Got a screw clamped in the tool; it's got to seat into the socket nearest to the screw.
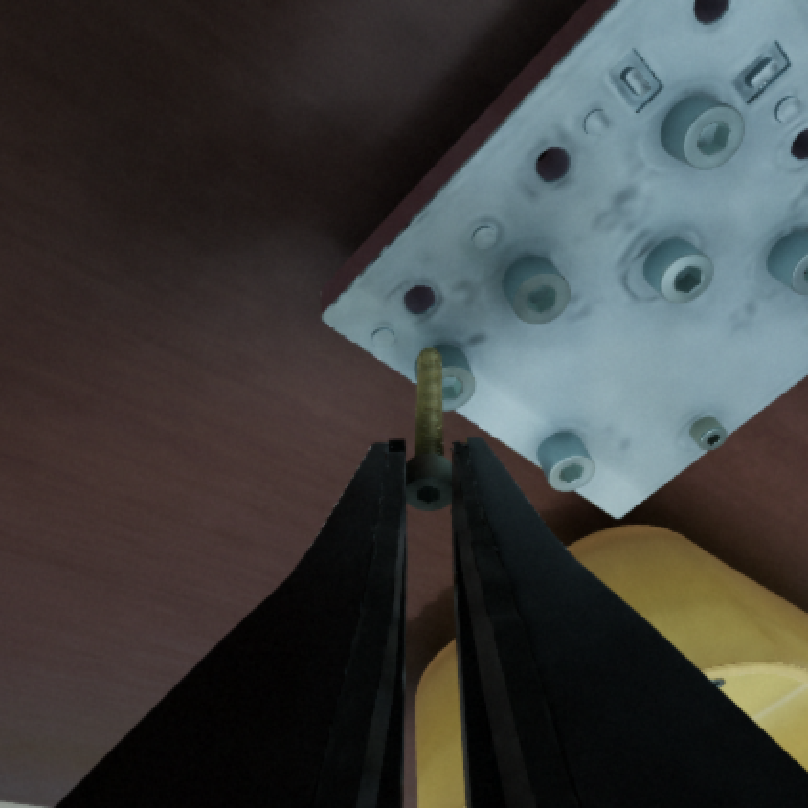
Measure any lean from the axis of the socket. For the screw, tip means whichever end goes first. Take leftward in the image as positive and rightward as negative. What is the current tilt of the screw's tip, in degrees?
-11°
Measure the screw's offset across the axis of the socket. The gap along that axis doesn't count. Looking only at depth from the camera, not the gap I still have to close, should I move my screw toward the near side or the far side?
Toward the near side.
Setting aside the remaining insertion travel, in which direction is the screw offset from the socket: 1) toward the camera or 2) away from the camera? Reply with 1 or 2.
2
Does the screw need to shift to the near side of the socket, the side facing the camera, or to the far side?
near
